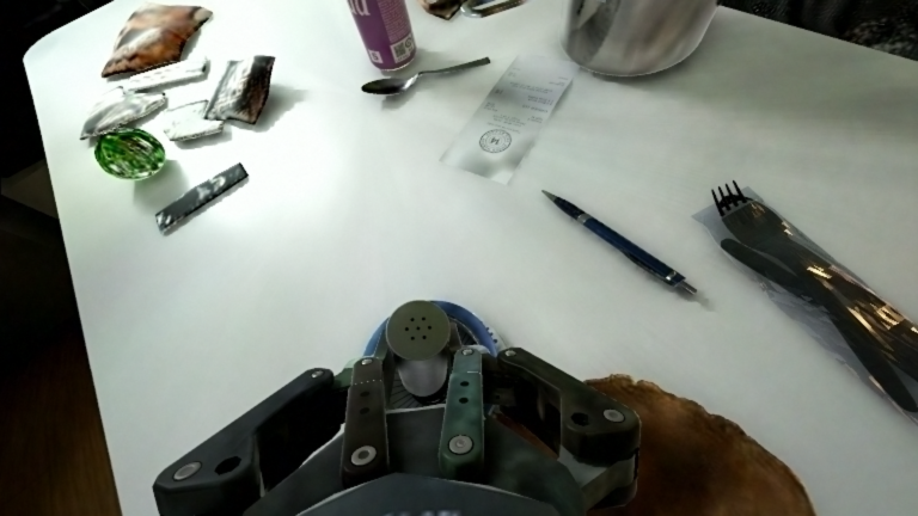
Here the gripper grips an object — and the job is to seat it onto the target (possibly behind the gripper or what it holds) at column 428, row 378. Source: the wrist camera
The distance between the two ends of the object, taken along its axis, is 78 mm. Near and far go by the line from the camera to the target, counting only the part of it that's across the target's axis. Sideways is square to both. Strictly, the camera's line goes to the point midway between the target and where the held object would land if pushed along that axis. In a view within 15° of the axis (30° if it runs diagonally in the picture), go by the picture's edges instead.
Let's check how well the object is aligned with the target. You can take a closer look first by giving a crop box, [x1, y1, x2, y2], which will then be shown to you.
[320, 270, 500, 450]
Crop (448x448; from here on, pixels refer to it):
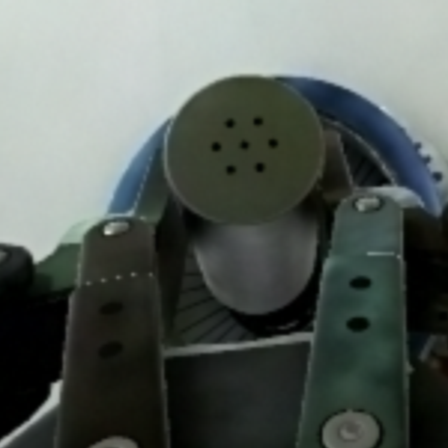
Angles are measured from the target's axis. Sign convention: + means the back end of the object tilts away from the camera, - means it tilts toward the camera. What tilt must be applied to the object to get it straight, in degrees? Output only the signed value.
+7.7
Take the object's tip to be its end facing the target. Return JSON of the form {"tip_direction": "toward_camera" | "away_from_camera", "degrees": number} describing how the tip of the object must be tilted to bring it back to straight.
{"tip_direction": "toward_camera", "degrees": 7.7}
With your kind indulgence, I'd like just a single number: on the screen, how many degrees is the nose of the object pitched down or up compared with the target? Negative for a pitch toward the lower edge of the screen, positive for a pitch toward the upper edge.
-12.0°
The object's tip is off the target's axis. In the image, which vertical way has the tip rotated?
Down
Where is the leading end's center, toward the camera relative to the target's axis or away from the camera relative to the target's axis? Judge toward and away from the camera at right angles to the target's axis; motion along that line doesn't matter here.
away
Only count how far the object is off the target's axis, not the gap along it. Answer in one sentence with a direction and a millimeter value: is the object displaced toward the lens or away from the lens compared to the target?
It is displaced 4.1 mm away from the lens.
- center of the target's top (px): [271, 270]
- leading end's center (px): [258, 253]
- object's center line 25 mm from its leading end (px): [254, 226]
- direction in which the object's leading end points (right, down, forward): [-0.06, 0.57, 0.82]
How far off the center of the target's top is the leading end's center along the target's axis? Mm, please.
Unclear when looking along the axis: roughly 0 to 21 mm. A look from the side would settle it.
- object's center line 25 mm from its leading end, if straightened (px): [233, 240]
